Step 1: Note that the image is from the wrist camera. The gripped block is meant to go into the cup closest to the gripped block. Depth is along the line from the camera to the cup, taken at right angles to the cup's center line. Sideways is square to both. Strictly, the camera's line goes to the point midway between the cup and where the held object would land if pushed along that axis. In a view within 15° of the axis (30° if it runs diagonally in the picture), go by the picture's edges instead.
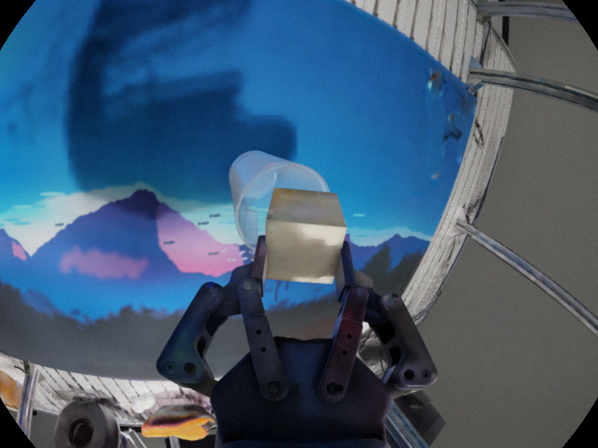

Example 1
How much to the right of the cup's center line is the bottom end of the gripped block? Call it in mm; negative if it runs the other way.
8.3
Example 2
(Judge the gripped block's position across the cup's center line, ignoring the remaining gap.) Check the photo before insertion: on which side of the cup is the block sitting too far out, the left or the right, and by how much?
The right, 8.3 mm
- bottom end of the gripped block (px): (302, 217)
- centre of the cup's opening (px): (287, 214)
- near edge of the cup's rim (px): (255, 180)
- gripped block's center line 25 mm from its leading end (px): (302, 234)
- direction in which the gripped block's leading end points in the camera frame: [0.01, -0.53, 0.85]
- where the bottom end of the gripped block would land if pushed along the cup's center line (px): (296, 211)
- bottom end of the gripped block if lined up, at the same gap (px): (292, 220)
